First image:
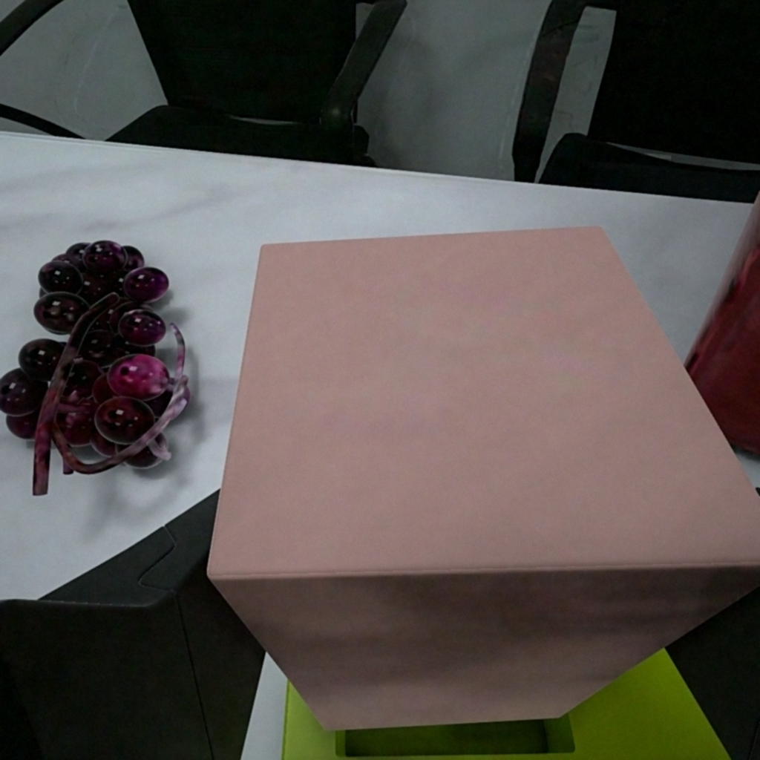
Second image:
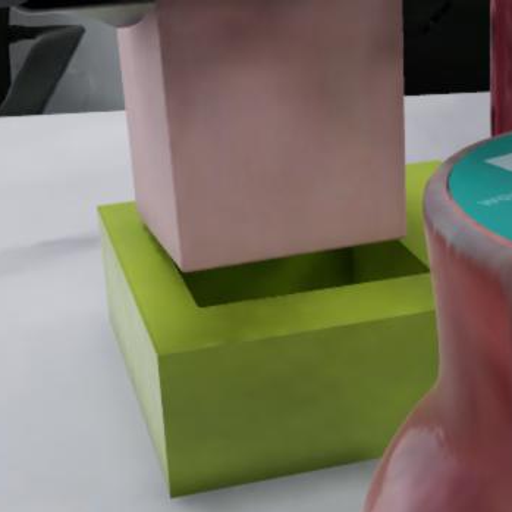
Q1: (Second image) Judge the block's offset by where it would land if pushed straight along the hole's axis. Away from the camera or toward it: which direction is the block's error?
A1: Away from the camera.

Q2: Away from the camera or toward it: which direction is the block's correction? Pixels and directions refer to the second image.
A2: Toward the camera.

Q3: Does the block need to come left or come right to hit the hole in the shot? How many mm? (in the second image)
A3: Right, 5.2 mm

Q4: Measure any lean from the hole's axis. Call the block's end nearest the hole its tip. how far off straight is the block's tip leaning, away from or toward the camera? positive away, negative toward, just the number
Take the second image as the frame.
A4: -4°
